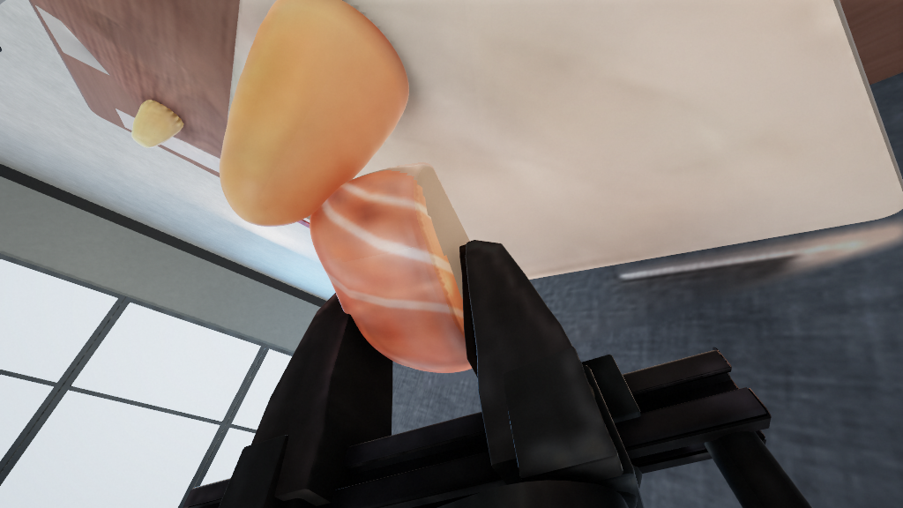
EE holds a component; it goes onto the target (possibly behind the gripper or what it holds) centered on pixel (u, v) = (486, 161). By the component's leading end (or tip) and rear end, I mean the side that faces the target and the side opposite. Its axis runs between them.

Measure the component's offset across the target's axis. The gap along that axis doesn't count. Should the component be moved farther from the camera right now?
No

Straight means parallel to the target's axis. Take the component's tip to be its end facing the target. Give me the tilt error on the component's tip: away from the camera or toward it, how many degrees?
Away from the camera, 25°

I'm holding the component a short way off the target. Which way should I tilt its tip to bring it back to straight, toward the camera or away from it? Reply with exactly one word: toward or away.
toward

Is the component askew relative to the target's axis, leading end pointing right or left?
left

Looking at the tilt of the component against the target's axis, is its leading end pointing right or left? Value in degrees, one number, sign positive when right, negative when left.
-2

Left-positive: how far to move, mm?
-9 mm

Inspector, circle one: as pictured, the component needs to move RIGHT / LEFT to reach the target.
Right

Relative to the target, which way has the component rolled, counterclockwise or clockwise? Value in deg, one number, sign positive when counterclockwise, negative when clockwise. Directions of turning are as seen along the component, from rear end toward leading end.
-24

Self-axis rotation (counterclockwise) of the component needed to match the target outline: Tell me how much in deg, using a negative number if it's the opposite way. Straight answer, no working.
24

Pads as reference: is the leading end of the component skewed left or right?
right
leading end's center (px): (423,249)
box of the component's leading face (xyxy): [330, 150, 502, 315]
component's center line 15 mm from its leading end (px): (410,287)
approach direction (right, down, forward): [0.28, -0.87, 0.40]
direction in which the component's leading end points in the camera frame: [0.17, -0.64, 0.75]
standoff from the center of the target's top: 31 mm
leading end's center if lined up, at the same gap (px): (457,251)
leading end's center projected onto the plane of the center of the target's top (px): (454,164)
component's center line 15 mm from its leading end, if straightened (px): (405,298)
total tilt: 25°
